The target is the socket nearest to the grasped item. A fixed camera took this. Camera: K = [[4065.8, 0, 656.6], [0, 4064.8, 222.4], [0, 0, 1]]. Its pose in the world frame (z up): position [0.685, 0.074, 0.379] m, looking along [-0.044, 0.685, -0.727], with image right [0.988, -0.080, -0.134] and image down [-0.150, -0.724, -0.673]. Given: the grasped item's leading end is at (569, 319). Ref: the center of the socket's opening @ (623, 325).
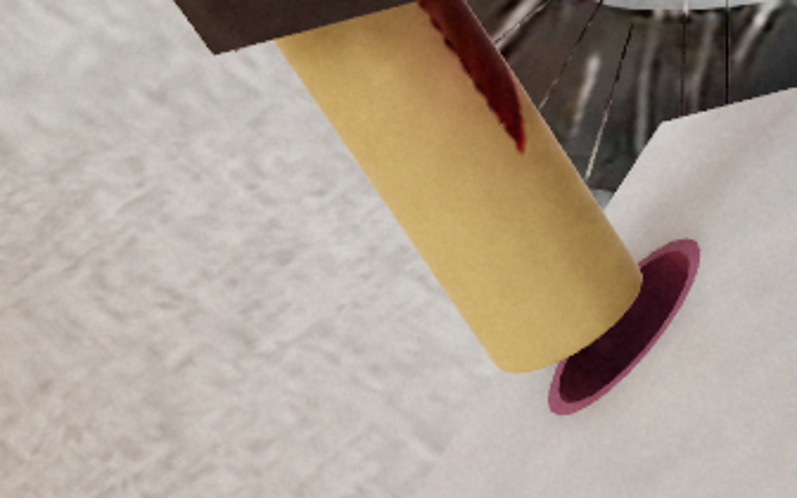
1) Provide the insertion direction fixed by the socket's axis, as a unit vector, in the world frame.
[0.62, -0.29, -0.73]
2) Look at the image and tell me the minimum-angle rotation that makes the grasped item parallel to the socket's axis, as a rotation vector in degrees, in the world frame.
[0, -15, 6]
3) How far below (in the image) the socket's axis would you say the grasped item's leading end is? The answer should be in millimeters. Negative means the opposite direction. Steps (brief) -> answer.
Leading end at (569, 319), socket at (623, 325)
Gap along the axis ≈ 5.2 mm
Pushed straight in, it lands at (608, 351)
Its miss has a component of 29.3 px toward the bottom of the picture
Scale that way ≈ 10.1 px/mm
Offset = 29.3 / 10.1 = 2.9 mm
So: +2.9
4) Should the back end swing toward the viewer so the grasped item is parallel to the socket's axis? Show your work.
If it were straight, the grasped item would be seen about 73° from end-on
It's seen about 68° from end-on
Its back end leans 73 - 68 = 5° toward the viewer, so its leading end points away from the viewer
So: no
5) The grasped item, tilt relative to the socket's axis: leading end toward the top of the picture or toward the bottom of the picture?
down
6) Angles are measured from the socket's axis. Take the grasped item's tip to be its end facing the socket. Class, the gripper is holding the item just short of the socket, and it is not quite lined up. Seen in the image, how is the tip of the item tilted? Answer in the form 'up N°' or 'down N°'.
down 16°
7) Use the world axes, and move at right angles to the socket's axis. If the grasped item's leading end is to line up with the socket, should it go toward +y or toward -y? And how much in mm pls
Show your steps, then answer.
Move toward the bottom of the picture ≈ -2.9 mm, along [-0.74, -0.53, -0.42]
Move away from the viewer ≈ 1.2 mm, along [-0.26, 0.80, -0.55]
y: -2.9 × -0.53 + 1.2 × 0.8 = 2.5 mm
So: +y, 2.5 mm
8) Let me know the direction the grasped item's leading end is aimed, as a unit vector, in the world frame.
[0.37, -0.35, -0.86]
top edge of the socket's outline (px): (685, 250)
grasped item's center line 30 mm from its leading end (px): (407, 78)
